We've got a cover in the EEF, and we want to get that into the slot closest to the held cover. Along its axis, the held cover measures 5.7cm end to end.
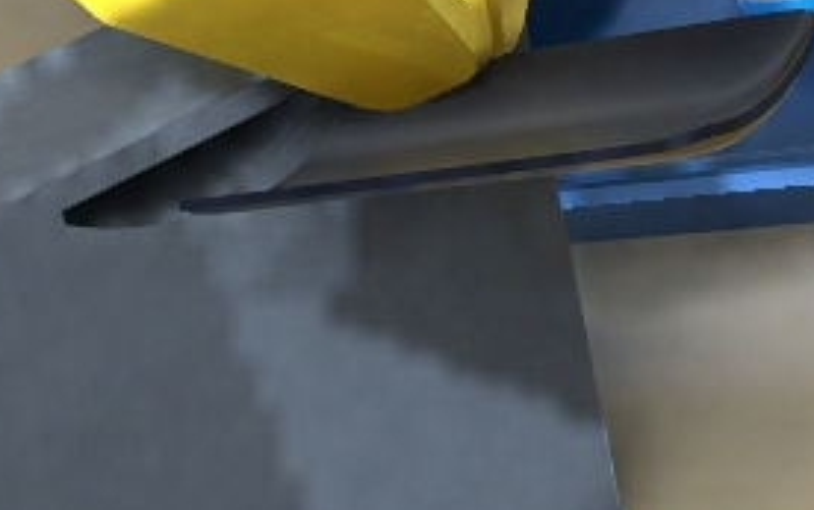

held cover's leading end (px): (278, 162)
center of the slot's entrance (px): (203, 174)
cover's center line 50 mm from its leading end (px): (708, 101)
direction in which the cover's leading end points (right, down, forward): [-0.82, 0.11, 0.56]
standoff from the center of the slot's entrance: 6 mm
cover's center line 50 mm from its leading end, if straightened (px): (648, 211)
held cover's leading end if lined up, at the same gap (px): (239, 179)
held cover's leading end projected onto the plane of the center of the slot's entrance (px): (243, 158)

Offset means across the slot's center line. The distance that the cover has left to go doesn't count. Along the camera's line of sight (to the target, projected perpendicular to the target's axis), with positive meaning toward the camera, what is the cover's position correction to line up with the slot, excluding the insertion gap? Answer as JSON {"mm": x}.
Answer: {"mm": 5}

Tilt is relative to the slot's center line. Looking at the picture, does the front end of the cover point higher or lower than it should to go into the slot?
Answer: lower

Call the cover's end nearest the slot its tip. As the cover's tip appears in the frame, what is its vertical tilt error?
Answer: Tip tilted down

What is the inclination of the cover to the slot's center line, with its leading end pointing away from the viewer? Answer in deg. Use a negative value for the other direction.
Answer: -11

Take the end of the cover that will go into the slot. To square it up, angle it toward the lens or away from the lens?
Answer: Away from the lens

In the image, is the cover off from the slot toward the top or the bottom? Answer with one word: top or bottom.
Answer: top
